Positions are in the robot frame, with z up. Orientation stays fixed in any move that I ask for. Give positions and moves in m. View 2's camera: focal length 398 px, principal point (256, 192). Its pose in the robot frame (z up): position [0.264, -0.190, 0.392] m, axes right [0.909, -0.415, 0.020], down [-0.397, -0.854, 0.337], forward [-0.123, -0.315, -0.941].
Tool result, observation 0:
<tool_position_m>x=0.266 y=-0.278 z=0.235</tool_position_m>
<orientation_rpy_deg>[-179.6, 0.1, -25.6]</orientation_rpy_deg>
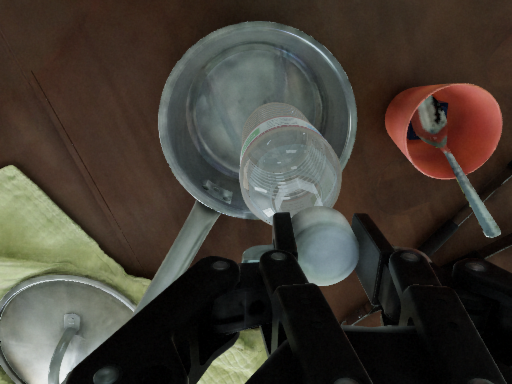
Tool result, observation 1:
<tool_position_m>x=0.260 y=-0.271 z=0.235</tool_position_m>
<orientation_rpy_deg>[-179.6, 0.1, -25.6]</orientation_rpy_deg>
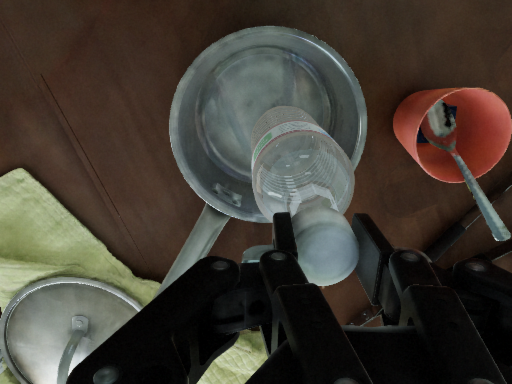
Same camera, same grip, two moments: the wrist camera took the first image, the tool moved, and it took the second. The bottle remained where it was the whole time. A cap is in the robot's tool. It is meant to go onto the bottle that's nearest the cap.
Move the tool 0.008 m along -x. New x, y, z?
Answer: x=0.252 y=-0.271 z=0.235
